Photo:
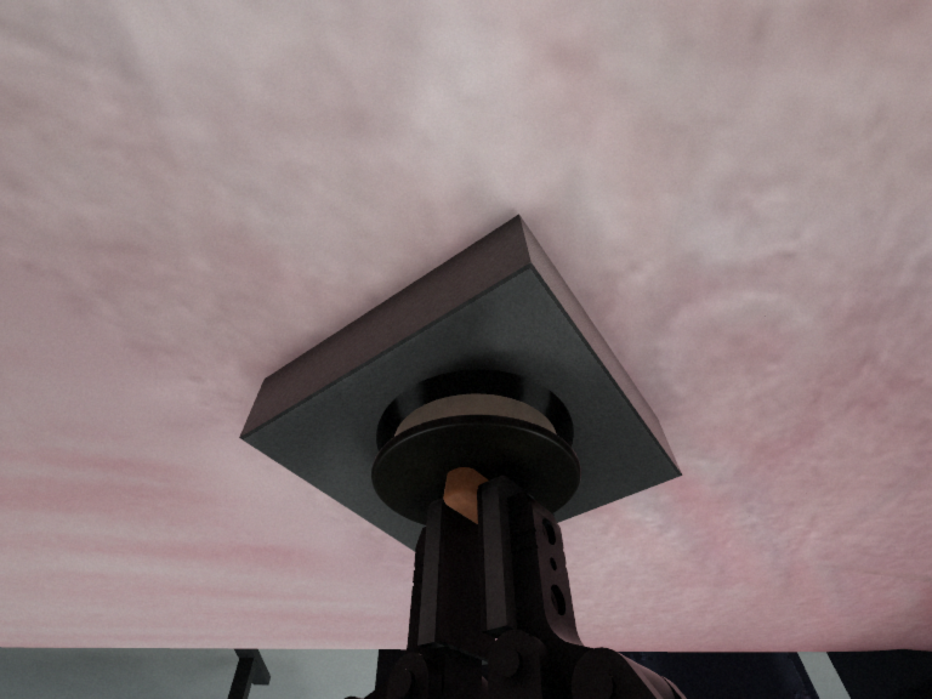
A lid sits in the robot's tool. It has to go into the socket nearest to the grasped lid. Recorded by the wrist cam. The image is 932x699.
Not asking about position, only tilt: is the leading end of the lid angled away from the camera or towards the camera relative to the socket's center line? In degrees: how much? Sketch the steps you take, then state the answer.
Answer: Leading end at [475, 445]
20 mm back along its center line: [476, 506]
If it were straight, that would be at [478, 502]
The difference has a component of 3.7 px away from the camera
At about 2.11 px/mm, that's 3.7 / 2.11 = 1.8 mm
Its back end leans asin(1.8 / 20) = 5° that way, so its leading end points towards the camera
Answer: Towards, 5°
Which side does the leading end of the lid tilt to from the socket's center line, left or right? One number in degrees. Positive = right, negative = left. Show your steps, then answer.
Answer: Leading end at [475, 445]
20 mm back along its center line: [476, 506]
If it were straight, that would be at [478, 502]
The difference has a component of 1.9 px left
At about 3.67 px/mm, that's 1.9 / 3.67 = 0.5 mm
Its back end leans asin(0.5 / 20) = 1° that way, so its leading end points right
Answer: 1
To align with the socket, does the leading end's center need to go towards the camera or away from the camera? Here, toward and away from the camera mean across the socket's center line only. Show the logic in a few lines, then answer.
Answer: Leading end at [475, 445], socket at [475, 442]
Gap along the axis ≈ 3.0 mm
Pushed straight in, it lands at [475, 437]
Its miss has a component of 5.4 px towards the camera
Scale that way ≈ 2.13 px/mm
Offset = 5.4 / 2.13 = 2.5 mm
Answer: Away
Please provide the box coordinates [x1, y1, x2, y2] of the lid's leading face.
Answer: [394, 392, 556, 487]
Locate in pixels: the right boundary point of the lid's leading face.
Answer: [556, 443]
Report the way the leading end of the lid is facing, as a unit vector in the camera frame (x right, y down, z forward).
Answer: [0.00, -0.70, 0.71]
